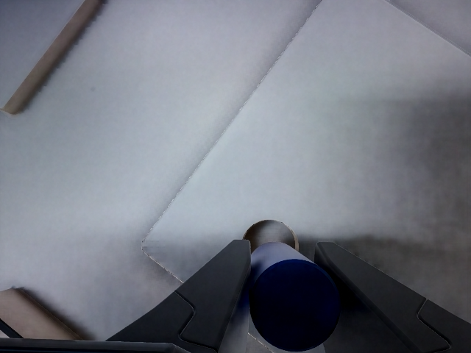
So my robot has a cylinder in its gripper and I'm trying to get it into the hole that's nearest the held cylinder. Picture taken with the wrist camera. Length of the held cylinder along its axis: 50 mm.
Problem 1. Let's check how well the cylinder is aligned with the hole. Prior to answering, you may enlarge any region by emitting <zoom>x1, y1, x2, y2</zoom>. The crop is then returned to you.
<zoom>200, 150, 370, 320</zoom>
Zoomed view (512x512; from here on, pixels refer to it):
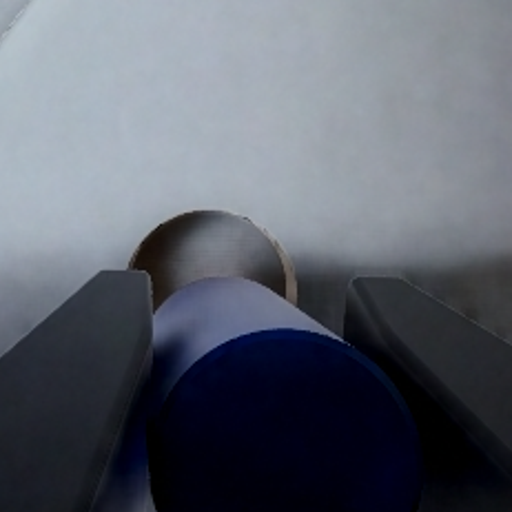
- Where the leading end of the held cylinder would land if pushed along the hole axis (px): [224, 358]
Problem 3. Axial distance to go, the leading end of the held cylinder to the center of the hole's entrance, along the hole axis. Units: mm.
Can't tell exactly from nearly end-on: roughly 0 to 6 mm. A look from the side would settle it.
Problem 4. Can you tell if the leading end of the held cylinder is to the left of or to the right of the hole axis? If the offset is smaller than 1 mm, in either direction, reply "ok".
Right
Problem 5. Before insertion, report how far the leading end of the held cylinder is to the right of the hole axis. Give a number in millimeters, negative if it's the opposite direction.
1
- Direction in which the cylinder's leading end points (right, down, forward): [0.02, 0.08, 1.00]
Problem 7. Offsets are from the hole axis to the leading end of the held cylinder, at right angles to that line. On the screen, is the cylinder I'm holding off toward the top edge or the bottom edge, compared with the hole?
bottom
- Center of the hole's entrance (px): [209, 296]
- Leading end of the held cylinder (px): [224, 360]
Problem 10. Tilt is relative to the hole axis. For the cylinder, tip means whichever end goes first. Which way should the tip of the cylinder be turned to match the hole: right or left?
Right
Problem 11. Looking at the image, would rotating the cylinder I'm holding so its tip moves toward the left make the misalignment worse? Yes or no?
Yes
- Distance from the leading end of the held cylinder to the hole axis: 6 mm
